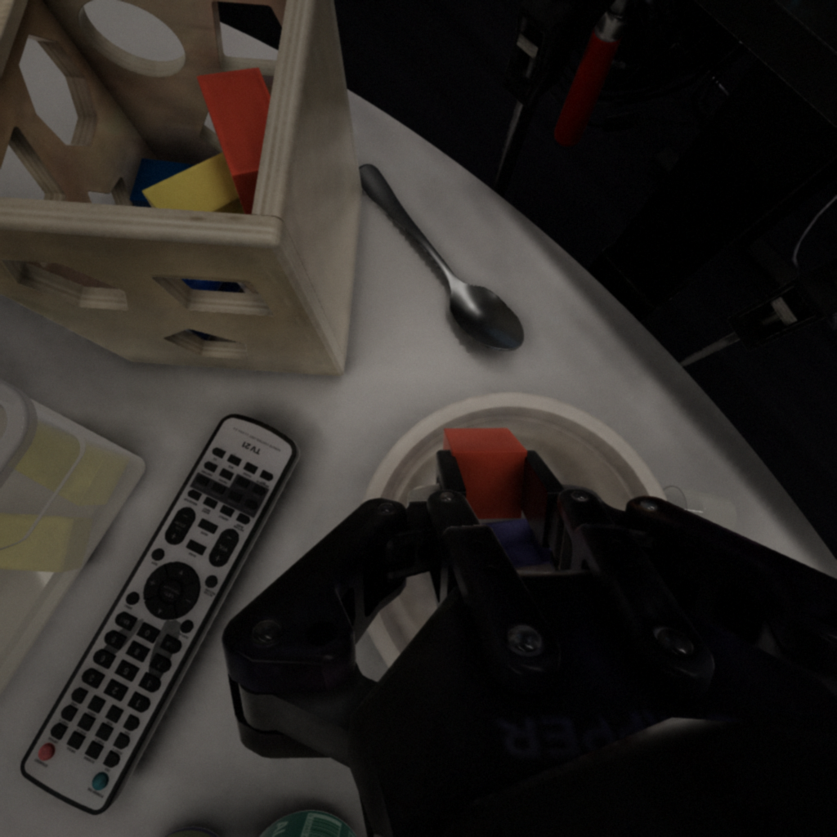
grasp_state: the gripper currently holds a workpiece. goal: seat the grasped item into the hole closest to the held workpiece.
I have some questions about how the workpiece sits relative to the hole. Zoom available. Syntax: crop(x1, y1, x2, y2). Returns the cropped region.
crop(340, 430, 600, 690)
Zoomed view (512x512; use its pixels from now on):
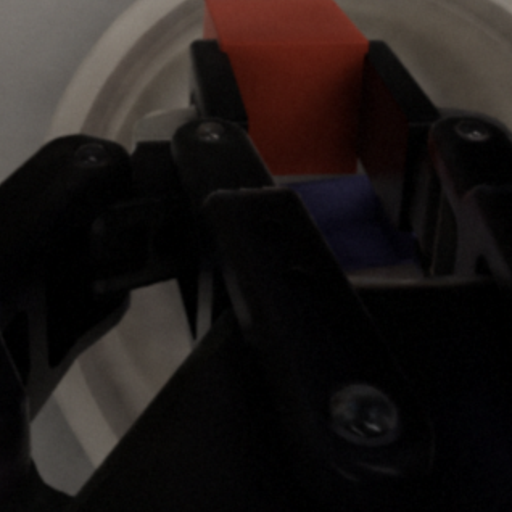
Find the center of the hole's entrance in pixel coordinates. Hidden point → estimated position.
[335, 221]
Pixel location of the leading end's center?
[273, 142]
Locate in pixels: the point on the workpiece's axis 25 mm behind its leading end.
[278, 36]
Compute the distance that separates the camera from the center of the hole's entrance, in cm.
19.9 cm
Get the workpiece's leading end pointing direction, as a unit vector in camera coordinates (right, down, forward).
[-0.01, 0.96, 0.27]
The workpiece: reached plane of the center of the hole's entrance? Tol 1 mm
No
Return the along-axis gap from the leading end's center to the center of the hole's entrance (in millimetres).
20 mm
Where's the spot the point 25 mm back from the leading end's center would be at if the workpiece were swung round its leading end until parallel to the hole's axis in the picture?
[269, 39]
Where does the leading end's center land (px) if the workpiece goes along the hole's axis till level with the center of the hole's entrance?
[275, 218]
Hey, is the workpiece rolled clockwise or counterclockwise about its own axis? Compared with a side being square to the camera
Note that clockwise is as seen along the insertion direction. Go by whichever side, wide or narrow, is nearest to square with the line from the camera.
Counterclockwise
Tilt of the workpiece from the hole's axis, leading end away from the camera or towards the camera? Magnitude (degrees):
Towards, 4 degrees
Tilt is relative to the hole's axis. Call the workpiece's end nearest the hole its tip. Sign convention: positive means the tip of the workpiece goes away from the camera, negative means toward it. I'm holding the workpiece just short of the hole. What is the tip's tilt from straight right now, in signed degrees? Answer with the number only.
-4
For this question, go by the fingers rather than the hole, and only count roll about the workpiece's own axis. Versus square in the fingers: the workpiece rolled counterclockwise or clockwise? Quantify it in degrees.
Counterclockwise, 1 degree
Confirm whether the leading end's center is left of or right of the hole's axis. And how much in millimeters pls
Left, 13 mm
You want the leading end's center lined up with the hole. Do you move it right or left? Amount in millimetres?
Right, 13 mm
